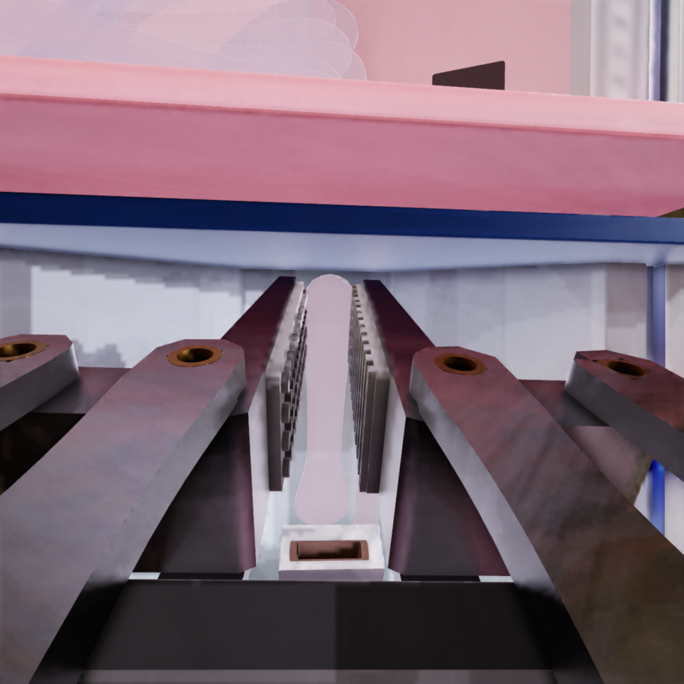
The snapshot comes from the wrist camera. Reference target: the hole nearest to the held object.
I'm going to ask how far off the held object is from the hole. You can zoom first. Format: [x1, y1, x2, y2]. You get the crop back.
[220, 350, 460, 590]
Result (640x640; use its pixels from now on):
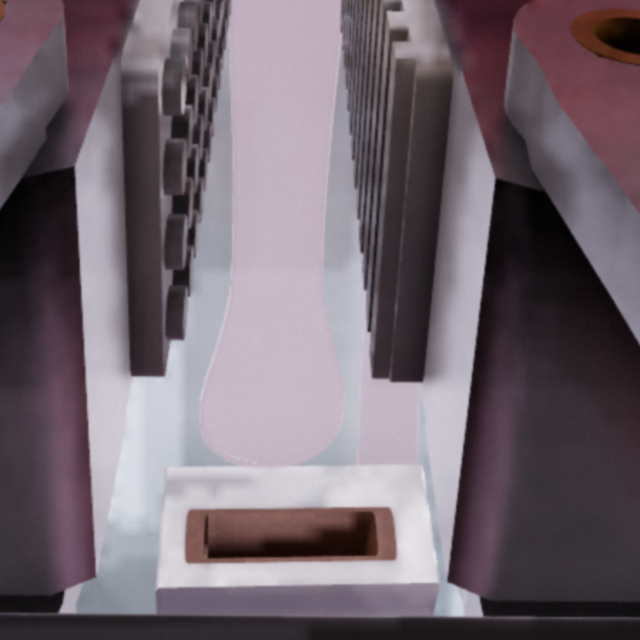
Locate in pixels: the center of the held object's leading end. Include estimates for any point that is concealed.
(270, 465)
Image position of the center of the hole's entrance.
(291, 534)
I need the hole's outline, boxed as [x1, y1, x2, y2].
[203, 511, 379, 558]
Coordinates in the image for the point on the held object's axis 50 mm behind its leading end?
(277, 276)
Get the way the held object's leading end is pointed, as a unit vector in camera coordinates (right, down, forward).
[-0.05, 0.79, 0.61]
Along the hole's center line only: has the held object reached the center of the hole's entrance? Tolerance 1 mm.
no
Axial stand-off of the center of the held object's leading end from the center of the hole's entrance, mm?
7 mm
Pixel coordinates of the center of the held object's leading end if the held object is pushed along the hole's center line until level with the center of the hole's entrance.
(268, 491)
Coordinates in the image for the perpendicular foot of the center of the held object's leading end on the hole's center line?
(293, 509)
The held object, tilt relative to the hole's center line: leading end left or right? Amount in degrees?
right, 1.0 degrees
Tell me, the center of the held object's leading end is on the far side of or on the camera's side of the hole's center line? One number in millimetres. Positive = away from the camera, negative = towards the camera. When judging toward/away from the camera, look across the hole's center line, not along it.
7
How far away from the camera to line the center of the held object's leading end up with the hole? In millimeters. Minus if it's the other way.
-7
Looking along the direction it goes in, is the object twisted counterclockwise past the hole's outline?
Yes.
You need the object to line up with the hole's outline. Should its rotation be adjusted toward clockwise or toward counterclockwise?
It should be adjusted toward clockwise.
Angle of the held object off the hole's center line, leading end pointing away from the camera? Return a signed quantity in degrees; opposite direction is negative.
5.4
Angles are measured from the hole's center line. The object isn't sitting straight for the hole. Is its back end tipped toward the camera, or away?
Toward
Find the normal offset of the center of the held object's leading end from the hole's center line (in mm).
8 mm
